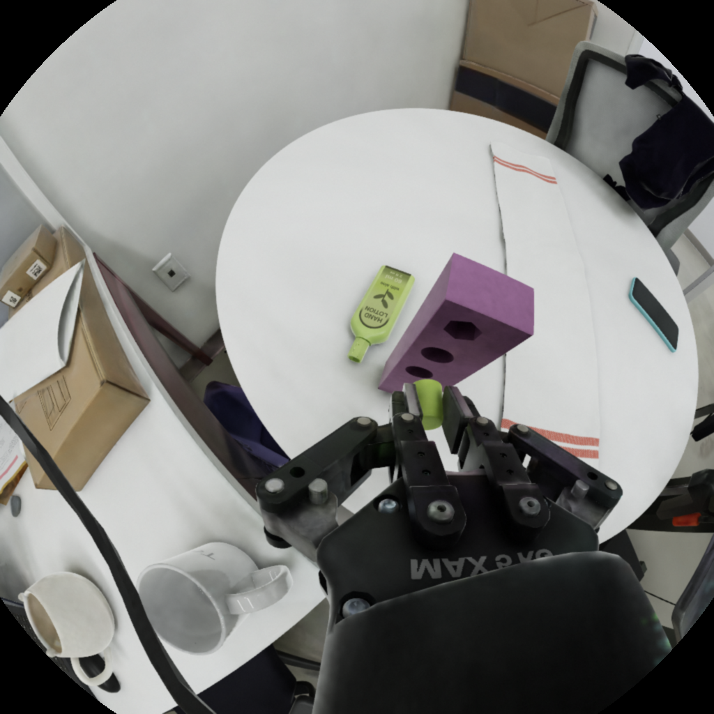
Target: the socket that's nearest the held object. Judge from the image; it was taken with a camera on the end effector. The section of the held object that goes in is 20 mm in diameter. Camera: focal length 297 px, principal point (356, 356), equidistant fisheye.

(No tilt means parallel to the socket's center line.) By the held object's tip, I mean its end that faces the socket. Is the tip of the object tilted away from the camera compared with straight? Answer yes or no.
yes
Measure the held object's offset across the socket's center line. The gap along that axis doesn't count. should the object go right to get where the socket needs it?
yes
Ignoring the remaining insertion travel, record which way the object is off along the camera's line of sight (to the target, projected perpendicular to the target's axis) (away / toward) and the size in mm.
Away, 4 mm
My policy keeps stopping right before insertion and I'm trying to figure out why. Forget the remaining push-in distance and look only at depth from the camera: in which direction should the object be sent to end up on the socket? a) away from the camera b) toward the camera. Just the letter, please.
b
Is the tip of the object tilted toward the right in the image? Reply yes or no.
no
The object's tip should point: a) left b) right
b
